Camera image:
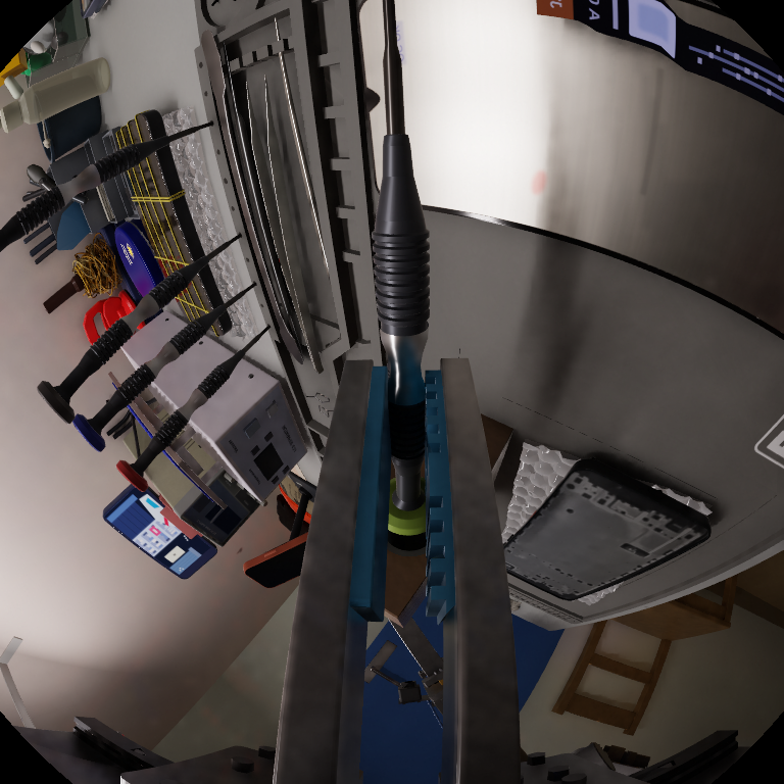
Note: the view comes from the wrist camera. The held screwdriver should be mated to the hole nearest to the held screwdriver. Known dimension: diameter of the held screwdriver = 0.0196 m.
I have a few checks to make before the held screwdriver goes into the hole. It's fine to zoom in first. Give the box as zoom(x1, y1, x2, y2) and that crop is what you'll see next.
zoom(270, 270, 630, 630)
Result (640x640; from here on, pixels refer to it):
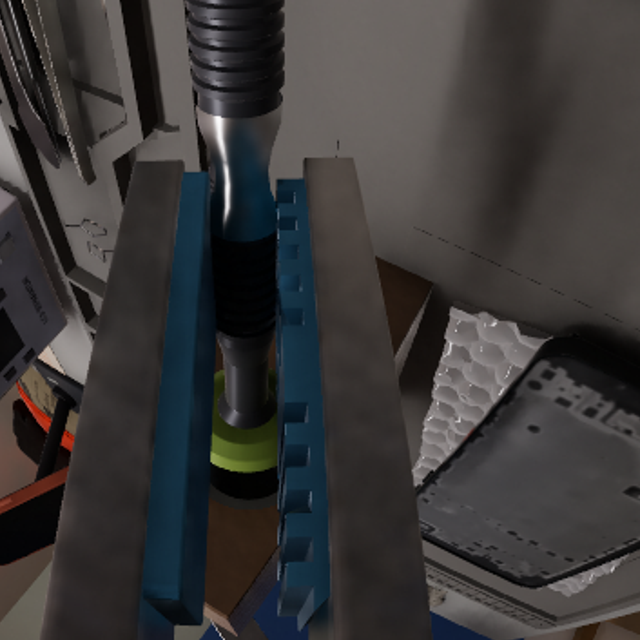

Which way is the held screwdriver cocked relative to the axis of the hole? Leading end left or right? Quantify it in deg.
left, 1 degree

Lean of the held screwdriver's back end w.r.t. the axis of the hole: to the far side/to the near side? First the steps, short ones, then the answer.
If it were straight, the held screwdriver would be seen about 23° from end-on
It's seen about 34° from end-on
Its back end leans 34 - 23 = 11° to the far side, so its leading end points to the near side
Answer: far side

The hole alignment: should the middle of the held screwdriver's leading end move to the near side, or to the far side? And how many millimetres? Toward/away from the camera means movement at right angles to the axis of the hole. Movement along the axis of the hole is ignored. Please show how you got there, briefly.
Leading end at [247, 424], hole at [249, 451]
Gap along the axis ≈ 23.0 mm
Pushed straight in, it lands at [250, 468]
Its miss has a component of 16.3 px to the near side
Scale that way ≈ 4.58 px/mm
Offset = 16.3 / 4.58 = 3.6 mm
Answer: far side, 3.6 mm
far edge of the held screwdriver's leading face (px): [244, 379]
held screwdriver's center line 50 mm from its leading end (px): [241, 169]
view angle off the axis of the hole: 20 degrees
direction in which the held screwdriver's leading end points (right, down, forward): [0.05, 0.80, 0.60]
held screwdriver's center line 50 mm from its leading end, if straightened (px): [235, 229]
